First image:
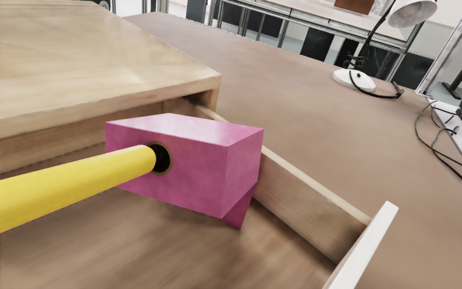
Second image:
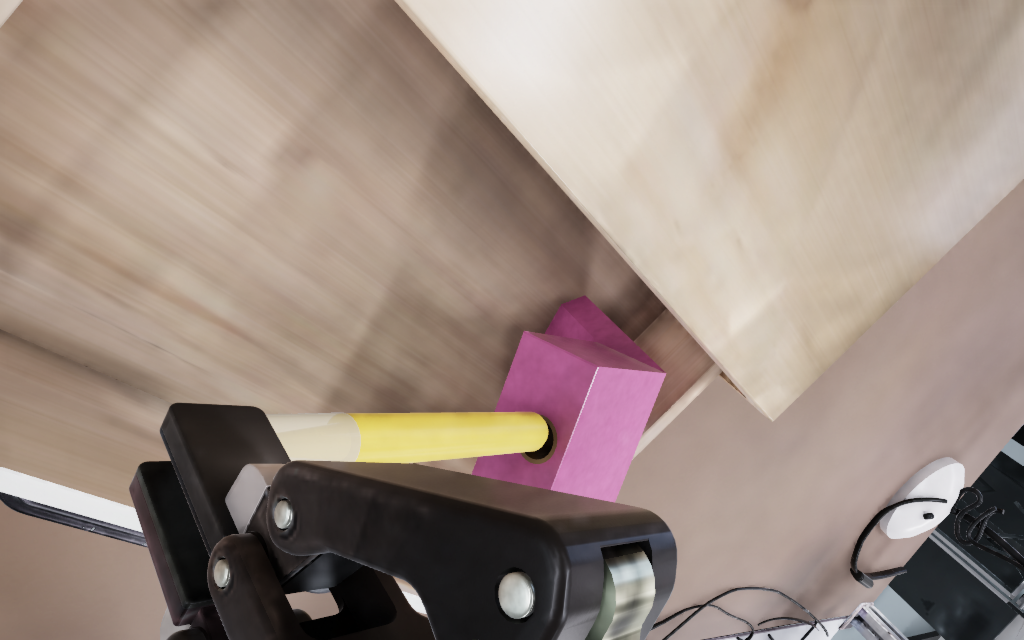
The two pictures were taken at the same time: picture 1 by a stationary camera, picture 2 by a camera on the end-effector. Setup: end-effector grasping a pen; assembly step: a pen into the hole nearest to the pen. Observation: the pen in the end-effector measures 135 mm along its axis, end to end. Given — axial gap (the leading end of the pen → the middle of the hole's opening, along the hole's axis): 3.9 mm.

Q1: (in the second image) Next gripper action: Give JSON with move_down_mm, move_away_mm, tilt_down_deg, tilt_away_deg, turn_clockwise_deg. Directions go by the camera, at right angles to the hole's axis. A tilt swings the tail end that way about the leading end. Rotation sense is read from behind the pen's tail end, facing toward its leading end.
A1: {"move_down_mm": 2.8, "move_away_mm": 2.4, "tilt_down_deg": -1, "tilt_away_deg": 1, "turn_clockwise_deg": 0}
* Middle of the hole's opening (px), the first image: [157, 158]
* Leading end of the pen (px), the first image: [146, 157]
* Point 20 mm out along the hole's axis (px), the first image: [129, 168]
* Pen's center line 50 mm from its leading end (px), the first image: [51, 189]
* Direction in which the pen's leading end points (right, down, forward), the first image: [0.37, -0.17, 0.91]
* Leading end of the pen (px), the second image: [535, 431]
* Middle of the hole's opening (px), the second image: [536, 438]
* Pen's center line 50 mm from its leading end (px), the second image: [449, 437]
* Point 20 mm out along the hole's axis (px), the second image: [505, 440]
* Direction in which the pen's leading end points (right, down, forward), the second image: [0.58, 0.09, 0.81]
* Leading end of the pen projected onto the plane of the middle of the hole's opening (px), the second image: [541, 431]
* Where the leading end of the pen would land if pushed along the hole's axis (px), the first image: [151, 155]
